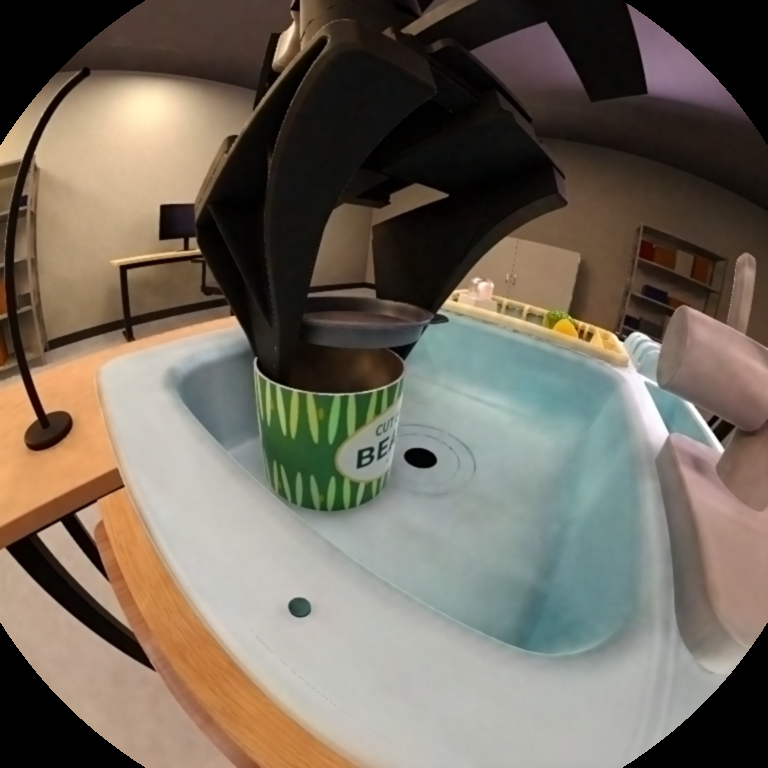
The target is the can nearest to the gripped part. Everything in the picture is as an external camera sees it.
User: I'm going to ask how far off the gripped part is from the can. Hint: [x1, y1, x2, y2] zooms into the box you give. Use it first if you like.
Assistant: [190, 210, 490, 510]
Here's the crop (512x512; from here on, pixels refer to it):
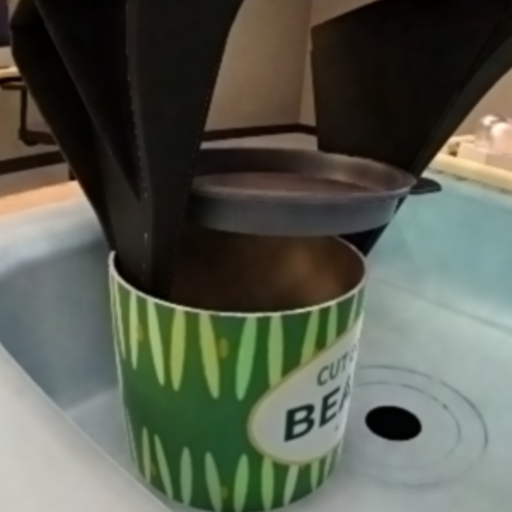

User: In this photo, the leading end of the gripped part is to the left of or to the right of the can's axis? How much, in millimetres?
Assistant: 8.3 mm right

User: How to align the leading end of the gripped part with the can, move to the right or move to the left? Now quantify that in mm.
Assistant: 8.3 mm left

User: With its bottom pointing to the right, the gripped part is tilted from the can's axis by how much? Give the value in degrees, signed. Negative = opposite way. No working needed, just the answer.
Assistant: 1

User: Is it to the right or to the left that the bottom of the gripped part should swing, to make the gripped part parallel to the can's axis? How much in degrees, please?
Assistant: 1 deg left

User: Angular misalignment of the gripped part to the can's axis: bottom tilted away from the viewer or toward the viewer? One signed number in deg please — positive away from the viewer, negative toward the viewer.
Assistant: -3

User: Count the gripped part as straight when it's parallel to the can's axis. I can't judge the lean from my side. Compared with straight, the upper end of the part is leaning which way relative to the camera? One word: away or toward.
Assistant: away

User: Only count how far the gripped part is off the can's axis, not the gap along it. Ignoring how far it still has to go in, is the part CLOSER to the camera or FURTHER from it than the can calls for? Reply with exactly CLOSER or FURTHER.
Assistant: FURTHER
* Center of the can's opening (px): (239, 254)
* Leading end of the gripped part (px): (277, 202)
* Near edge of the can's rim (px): (231, 313)
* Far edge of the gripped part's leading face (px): (276, 180)
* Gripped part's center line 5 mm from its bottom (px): (278, 182)
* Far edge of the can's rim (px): (245, 216)
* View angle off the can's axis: 68 deg
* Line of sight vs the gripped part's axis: 77 deg
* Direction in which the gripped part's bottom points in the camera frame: [-0.08, 0.92, 0.39]
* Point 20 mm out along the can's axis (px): (244, 171)
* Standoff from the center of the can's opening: 10.7 mm
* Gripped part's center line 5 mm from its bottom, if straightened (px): (279, 182)
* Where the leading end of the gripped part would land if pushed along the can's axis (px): (274, 242)
